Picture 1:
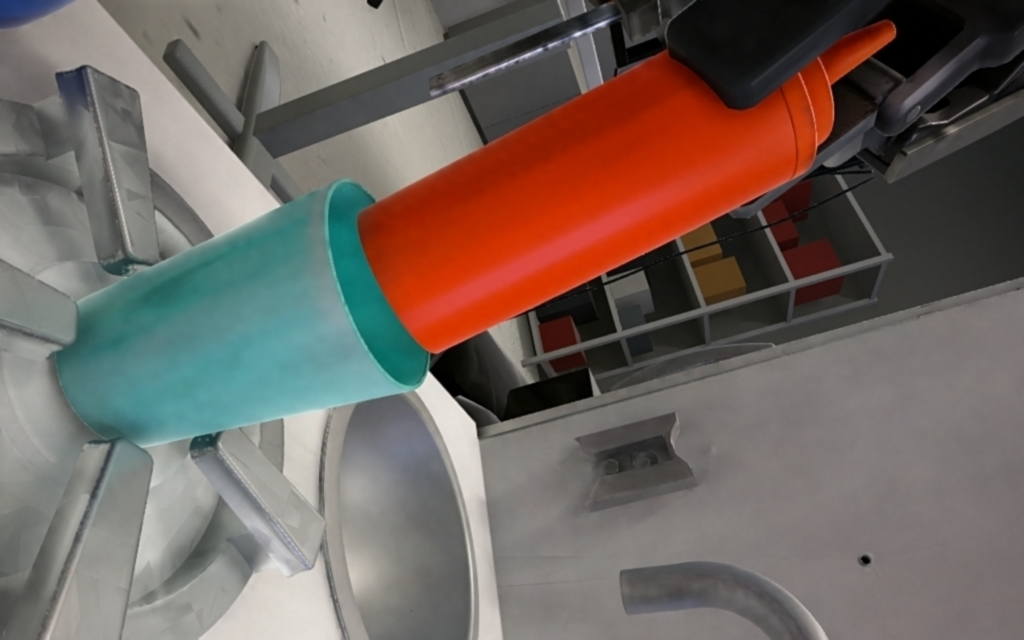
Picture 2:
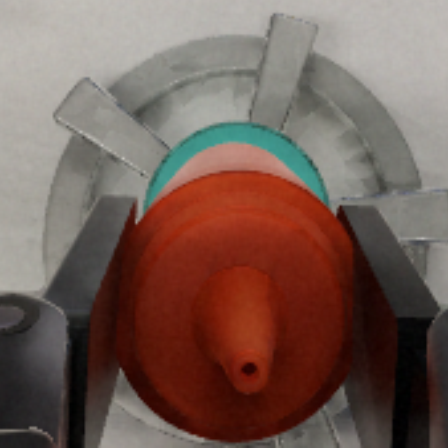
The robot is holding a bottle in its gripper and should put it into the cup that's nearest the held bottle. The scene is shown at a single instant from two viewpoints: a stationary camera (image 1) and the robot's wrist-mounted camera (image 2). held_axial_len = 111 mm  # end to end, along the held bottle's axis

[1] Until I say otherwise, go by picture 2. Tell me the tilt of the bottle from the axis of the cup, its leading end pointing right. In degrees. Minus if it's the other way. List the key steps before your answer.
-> Leading end at (234, 214)
50 mm back along its center line: (235, 254)
If it were straight, that would be at (231, 205)
The difference has a component of 4.5 px right
At about 5.47 px/mm, that's 4.5 / 5.47 = 0.8 mm
Its back end leans asin(0.8 / 50) = 1° that way, so its leading end points left
Final answer: -1

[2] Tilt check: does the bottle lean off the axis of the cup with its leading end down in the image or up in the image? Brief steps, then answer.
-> Leading end at (234, 214)
50 mm back along its center line: (235, 254)
If it were straight, that would be at (231, 205)
The difference has a component of 48.7 px down in the image
At about 5.83 px/mm, that's 48.7 / 5.83 = 8.4 mm
Its back end leans asin(8.4 / 50) = 10° that way, so its leading end points up in the image
Final answer: up

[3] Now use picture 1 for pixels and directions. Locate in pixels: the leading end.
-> (400, 282)

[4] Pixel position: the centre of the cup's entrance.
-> (384, 284)

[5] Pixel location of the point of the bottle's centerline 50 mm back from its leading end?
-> (609, 175)

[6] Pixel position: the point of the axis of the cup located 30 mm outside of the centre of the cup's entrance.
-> (514, 241)

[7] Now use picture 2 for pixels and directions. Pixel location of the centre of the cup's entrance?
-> (237, 216)

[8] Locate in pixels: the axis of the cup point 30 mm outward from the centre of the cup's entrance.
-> (236, 212)

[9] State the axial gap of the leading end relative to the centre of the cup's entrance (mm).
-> 3.4 mm

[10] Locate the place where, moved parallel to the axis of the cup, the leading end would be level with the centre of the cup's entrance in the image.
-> (234, 214)

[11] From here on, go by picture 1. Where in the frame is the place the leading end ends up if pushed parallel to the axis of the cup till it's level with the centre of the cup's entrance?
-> (386, 287)
